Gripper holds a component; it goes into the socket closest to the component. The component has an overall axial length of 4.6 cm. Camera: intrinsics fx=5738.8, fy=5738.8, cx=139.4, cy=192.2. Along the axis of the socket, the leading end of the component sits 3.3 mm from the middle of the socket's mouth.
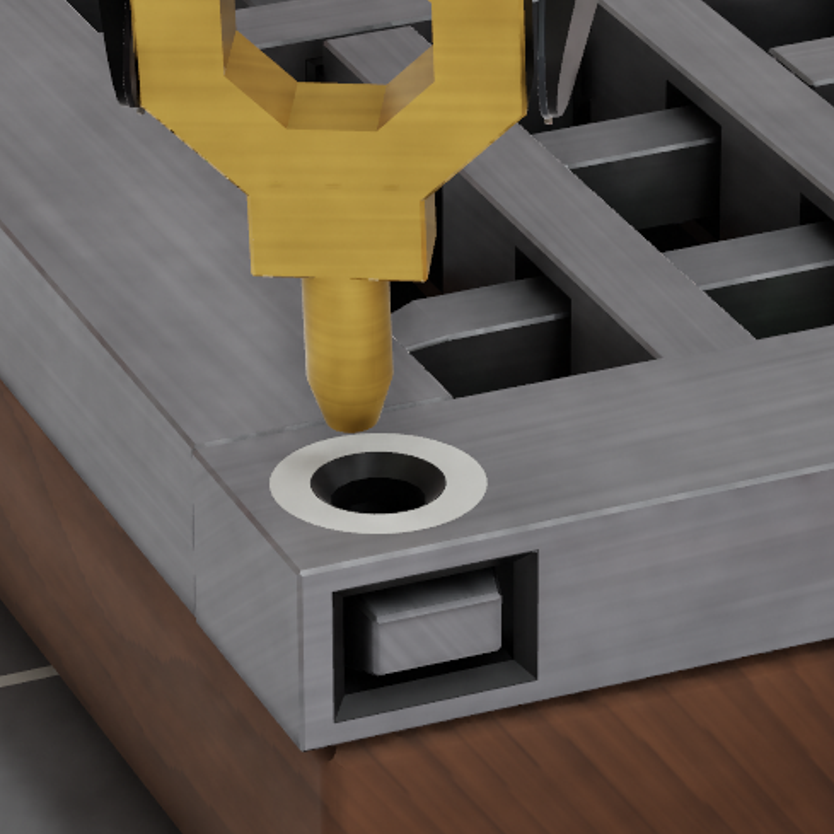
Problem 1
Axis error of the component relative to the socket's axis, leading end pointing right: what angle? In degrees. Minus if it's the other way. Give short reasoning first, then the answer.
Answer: Leading end at (352, 420)
30 mm back along its center line: (334, 49)
If it were straight, that would be at (348, 21)
The difference has a component of 14.3 px left
At about 15.0 px/mm, that's 14.3 / 15.0 = 1.0 mm
Its top leans asin(1.0 / 30) = 2° that way, so its leading end points right
Answer: +2

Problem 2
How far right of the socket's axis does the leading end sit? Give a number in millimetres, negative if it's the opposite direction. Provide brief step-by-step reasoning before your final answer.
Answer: Leading end at (352, 420), socket at (378, 482)
Gap along the axis ≈ 3.3 mm
Pushed straight in, it lands at (352, 463)
Its miss has a component of 25.5 px left
Scale that way ≈ 14.46 px/mm
Offset = 25.5 / 14.46 = 1.8 mm
Answer: -1.8

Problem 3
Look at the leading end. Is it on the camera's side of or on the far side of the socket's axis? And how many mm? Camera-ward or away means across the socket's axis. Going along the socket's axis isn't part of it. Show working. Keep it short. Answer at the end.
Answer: Leading end at (352, 420), socket at (378, 482)
Gap along the axis ≈ 3.3 mm
Pushed straight in, it lands at (352, 463)
Its miss has a component of 19.9 px away from the camera
Scale that way ≈ 6.7 px/mm
Offset = 19.9 / 6.7 = 3.0 mm
Answer: far side, 3.0 mm

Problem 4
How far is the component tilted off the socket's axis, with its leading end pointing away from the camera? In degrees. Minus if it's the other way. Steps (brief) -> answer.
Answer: Leading end at (352, 420)
30 mm back along its center line: (334, 49)
If it were straight, that would be at (348, 21)
The difference has a component of 23.3 px towards the camera
At about 5.91 px/mm, that's 23.3 / 5.91 = 3.9 mm
Its top leans asin(3.9 / 30) = 7° that way, so its leading end points away from the camera
Answer: +7
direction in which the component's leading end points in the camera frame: [0.06, 0.84, 0.53]
